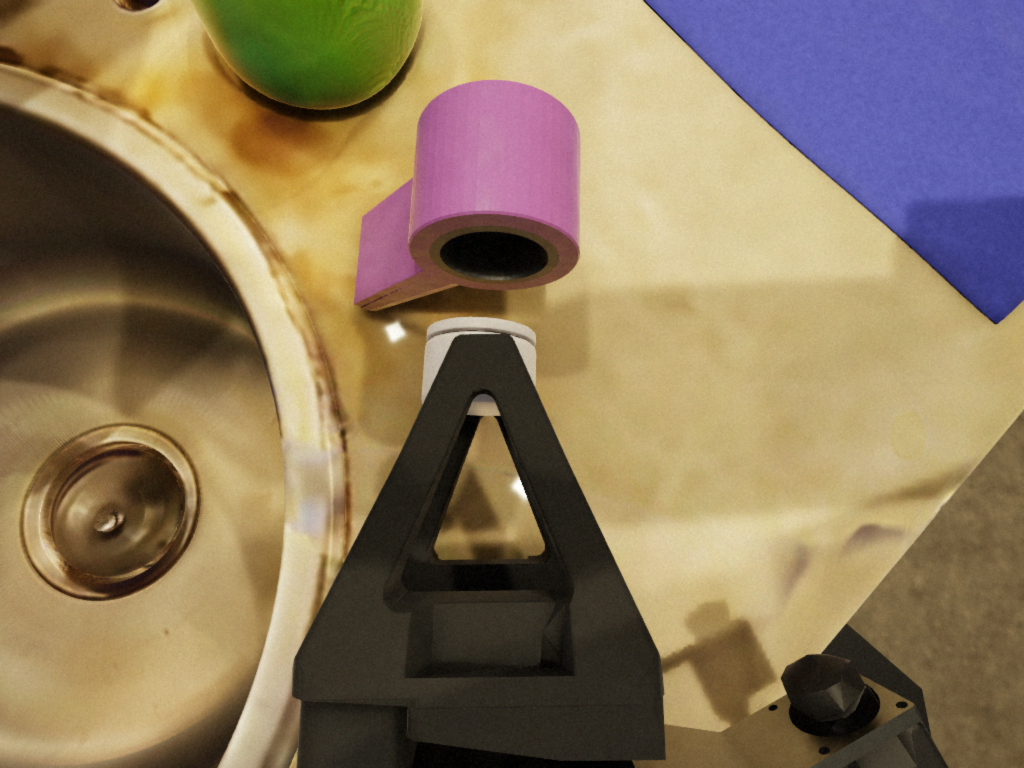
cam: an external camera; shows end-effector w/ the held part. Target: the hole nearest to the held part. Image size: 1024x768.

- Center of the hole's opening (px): (494, 258)
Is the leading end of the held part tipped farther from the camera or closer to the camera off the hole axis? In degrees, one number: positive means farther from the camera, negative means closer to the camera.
0
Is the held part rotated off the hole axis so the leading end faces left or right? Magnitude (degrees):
0°
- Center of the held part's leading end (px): (481, 334)
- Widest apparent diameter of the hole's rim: 109 px
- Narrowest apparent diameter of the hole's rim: 48 px
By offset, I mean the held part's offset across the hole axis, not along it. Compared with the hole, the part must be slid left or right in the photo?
Right
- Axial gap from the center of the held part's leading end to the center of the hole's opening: 23.4 mm
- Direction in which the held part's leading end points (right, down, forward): [0.03, -0.98, 0.19]
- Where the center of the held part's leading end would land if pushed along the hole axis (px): (485, 257)
